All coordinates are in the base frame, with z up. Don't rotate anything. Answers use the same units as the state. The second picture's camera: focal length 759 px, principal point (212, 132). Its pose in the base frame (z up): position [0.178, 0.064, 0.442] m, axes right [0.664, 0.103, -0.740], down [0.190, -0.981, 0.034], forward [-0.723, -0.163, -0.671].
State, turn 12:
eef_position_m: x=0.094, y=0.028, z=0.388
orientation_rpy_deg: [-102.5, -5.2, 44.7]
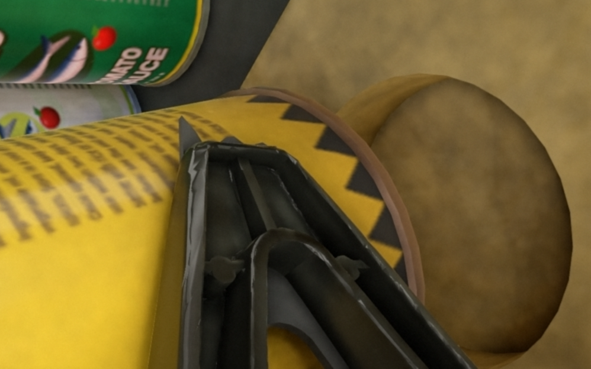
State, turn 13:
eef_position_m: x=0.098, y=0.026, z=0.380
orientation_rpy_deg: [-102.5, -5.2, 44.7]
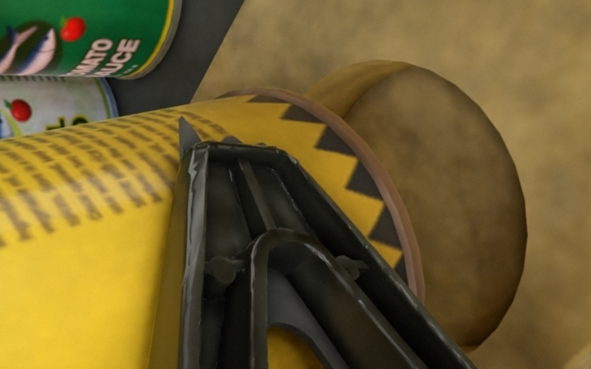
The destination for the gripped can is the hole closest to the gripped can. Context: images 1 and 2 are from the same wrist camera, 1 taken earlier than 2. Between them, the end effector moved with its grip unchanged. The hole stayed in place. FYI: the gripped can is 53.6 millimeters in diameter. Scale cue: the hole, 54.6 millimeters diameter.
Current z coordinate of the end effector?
0.380 m
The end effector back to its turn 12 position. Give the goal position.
x=0.094, y=0.028, z=0.388
